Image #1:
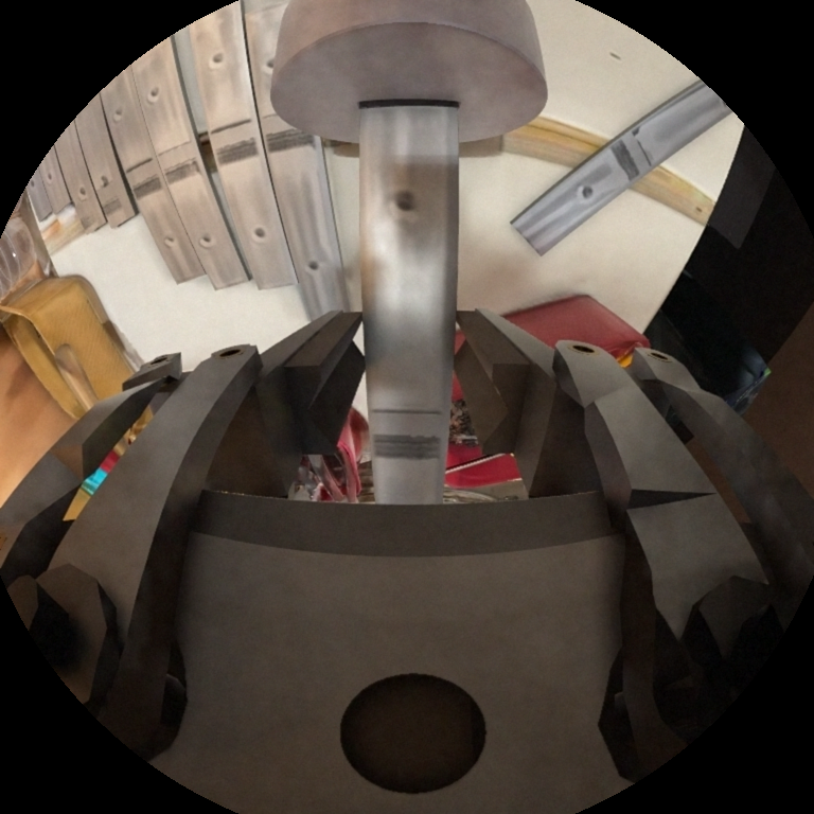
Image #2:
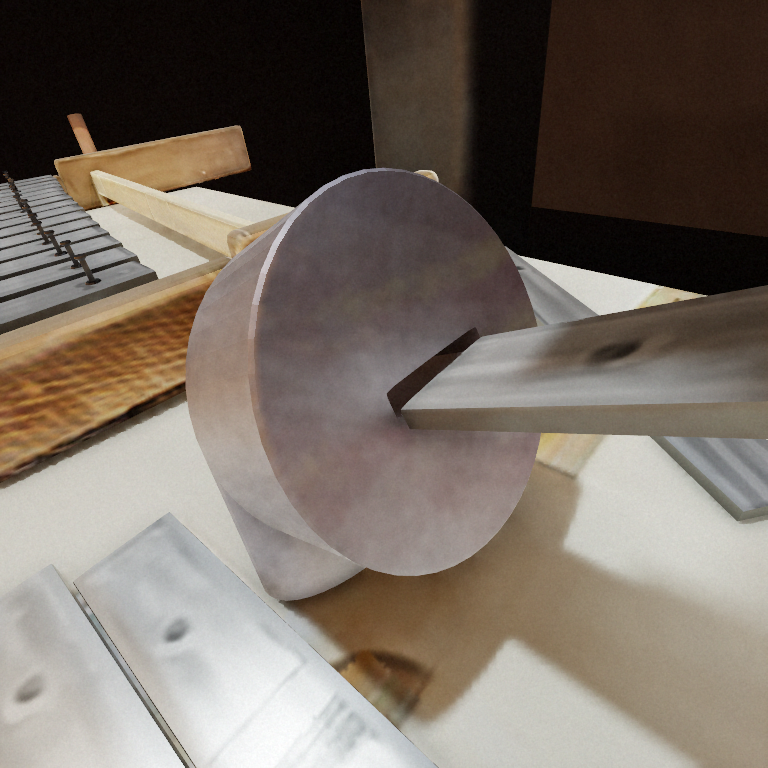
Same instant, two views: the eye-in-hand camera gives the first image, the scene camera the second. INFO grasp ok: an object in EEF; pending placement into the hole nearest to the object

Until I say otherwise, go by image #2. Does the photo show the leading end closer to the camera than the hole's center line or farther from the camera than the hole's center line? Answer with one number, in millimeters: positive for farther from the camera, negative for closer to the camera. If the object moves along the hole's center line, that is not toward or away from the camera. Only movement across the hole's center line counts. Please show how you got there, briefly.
Image #2: leading end at (448, 377), hole at (440, 367)
Image #1: leading end at (409, 109), hole at (409, 102)
Let g be the gap along the axis, d the offset away from image #2's camera, and s the offset downward in image #2
s ≈ 2.5 mm
In image #2 it looks 1.7 mm out along the axis: 0.73 g + 0.68 d - 0.01 s = 1.7
In image #1 it looks -0.1 mm across the axis (right is positive): 0.91 d - 0.41 s = -0.1
Solving: g = 1.4 mm, d = 1.0 mm
Answer: 1.0
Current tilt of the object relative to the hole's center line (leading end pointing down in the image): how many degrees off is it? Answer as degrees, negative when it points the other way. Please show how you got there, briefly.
Leading end at (448, 377)
30 mm back along its center line: (576, 365)
If it were straight, that would be at (576, 364)
The difference has a component of 1.4 px down in the image
At about 5.7 px/mm, that's 1.4 / 5.7 = 0.2 mm
Its rear end leans asin(0.2 / 30) = 0° that way
Answer: 0
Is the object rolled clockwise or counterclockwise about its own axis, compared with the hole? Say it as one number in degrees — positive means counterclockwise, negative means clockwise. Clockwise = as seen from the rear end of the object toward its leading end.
3
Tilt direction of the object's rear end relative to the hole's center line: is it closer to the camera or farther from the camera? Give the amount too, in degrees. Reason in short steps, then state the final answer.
If it were straight, the object would be seen about 48° from end-on
It's seen about 48° from end-on
Its rear end leans 48 - 48 = 0°
Answer: 0 degrees
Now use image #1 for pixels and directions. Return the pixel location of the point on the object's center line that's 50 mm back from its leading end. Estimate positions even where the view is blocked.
(409, 237)
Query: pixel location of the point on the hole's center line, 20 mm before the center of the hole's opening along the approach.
(409, 150)
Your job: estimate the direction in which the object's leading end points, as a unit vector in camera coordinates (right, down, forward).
[0.00, -0.89, -0.46]
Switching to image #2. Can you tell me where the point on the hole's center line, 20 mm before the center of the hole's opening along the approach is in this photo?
(515, 357)
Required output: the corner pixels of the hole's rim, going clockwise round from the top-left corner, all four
(384, 392), (475, 324), (484, 348), (397, 419)
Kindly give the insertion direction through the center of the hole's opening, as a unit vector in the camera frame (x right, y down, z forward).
[-0.63, 0.07, 0.77]
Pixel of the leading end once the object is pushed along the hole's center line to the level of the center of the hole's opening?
(444, 378)
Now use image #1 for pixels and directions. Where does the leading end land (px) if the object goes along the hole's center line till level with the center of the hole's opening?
(408, 106)
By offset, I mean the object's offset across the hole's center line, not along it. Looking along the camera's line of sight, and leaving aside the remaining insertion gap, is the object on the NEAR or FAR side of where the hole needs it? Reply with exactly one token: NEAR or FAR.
FAR
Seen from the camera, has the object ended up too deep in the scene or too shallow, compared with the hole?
Too deep
